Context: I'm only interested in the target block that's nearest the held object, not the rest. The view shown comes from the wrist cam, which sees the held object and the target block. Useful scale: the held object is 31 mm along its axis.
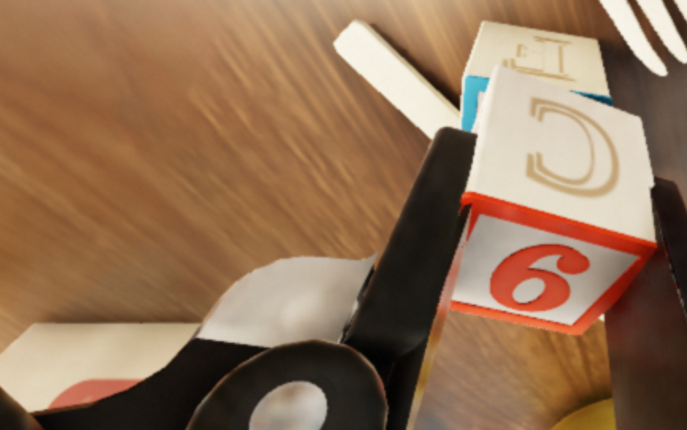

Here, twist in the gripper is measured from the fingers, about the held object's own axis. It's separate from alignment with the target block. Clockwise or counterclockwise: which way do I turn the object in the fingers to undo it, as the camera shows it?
counterclockwise
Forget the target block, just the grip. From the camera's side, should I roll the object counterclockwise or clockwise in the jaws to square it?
counterclockwise
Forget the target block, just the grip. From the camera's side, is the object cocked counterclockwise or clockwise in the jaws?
clockwise
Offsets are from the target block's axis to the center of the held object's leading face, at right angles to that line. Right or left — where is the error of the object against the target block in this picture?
Right
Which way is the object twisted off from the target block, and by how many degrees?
Clockwise, 13°
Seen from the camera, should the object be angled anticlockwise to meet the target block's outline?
Yes
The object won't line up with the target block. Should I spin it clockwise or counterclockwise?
Spin it 13° counterclockwise.
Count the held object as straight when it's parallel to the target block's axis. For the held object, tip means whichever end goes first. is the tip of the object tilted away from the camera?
no
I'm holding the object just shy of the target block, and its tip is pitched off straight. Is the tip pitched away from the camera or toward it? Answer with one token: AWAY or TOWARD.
TOWARD
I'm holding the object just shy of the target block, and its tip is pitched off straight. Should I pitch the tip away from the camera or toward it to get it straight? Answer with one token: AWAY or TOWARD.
AWAY
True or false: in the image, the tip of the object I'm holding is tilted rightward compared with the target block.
True
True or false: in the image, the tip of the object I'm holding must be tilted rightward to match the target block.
False
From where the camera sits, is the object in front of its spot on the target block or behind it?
in front
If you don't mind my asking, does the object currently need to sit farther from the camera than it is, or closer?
farther
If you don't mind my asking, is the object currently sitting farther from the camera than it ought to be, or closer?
closer
